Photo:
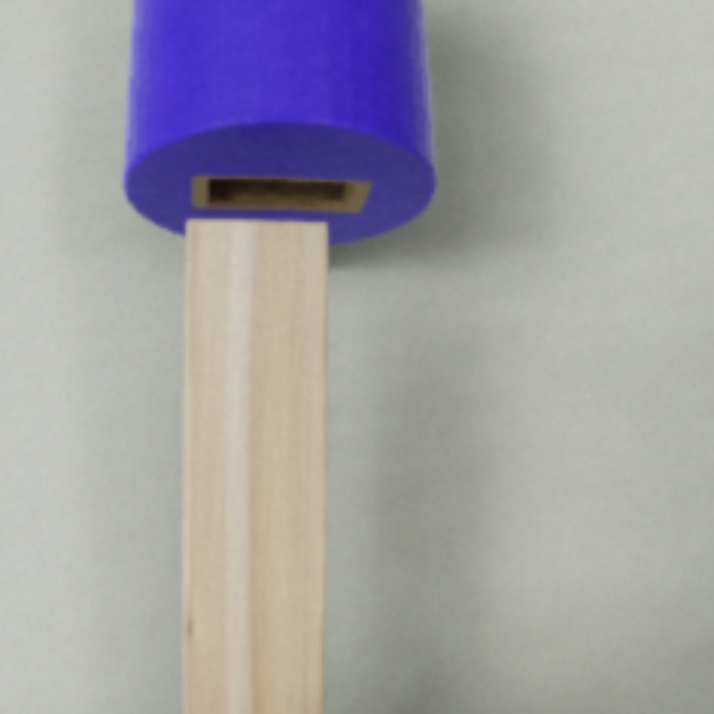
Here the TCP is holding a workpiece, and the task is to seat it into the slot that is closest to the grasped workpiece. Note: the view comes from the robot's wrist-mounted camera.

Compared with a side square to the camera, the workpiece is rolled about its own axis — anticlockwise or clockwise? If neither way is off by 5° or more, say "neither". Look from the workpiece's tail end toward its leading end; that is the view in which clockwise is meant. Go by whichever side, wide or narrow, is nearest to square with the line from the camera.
neither

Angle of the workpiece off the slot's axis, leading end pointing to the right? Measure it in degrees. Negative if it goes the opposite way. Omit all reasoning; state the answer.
1

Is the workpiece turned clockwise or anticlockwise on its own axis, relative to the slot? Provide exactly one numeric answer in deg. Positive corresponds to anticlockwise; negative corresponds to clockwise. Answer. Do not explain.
3

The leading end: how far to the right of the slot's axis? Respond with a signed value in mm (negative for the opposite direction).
-3.0

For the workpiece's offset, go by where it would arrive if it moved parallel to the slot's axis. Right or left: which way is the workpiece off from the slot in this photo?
It's off to the left.

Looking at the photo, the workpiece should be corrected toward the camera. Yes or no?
No

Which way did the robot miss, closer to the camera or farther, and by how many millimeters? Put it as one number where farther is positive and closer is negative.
-10.1 mm

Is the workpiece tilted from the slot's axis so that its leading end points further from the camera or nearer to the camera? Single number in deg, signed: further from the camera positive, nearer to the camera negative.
-6

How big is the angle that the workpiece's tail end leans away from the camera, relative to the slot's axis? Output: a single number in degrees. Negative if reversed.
6
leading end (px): (257, 225)
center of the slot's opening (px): (280, 194)
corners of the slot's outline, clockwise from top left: (208, 178), (356, 183), (346, 209), (207, 205)
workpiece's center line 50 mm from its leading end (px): (253, 629)
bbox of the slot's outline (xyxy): [207, 178, 356, 209]
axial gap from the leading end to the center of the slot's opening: 9.0 mm
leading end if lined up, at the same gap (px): (280, 254)
